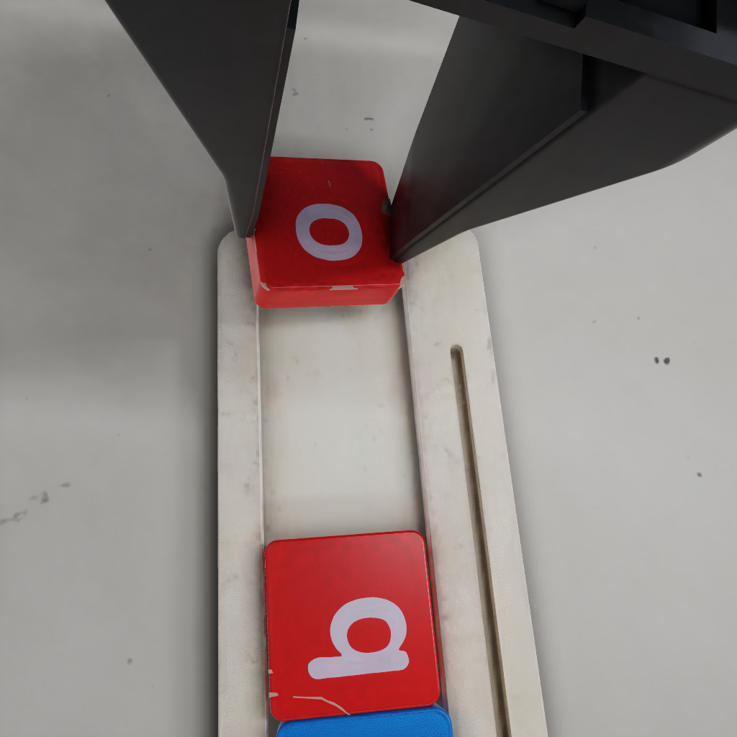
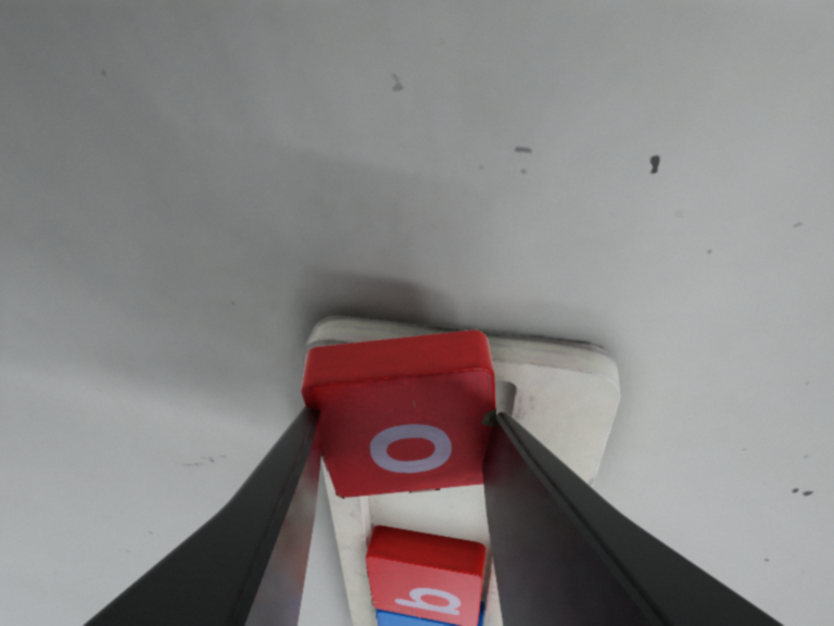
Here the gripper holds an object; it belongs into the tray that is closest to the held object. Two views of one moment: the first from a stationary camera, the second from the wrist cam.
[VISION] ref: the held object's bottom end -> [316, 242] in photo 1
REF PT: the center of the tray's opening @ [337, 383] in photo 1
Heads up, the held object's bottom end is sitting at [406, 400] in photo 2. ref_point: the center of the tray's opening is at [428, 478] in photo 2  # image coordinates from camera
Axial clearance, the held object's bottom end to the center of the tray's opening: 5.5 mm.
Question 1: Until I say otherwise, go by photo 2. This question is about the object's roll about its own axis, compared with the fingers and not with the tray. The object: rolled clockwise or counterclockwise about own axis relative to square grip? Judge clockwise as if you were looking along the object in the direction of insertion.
counterclockwise
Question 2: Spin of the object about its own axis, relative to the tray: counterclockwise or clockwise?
counterclockwise
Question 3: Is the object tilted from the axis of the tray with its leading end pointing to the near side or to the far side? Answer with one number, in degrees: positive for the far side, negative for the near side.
3
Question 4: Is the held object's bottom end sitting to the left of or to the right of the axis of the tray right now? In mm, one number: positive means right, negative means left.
-8.1
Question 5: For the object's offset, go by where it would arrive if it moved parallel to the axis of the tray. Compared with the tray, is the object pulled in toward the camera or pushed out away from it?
Pulled in
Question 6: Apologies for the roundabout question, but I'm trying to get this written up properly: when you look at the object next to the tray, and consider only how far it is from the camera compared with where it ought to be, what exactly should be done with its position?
Move it farther from the camera
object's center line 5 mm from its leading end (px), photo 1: [321, 231]
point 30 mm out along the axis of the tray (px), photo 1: [343, 331]
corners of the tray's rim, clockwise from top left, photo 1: [254, 244], [401, 241], [431, 541], [261, 553]
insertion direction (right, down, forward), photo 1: [-0.08, 0.33, 0.94]
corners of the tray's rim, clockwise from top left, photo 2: [341, 359], [519, 382], [492, 566], [365, 543]
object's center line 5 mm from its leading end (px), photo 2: [407, 420]
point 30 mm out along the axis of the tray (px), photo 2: [400, 611]
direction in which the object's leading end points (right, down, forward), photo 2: [-0.04, -0.63, 0.78]
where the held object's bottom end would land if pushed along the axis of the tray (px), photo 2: [412, 379]
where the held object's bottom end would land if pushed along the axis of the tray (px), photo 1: [316, 254]
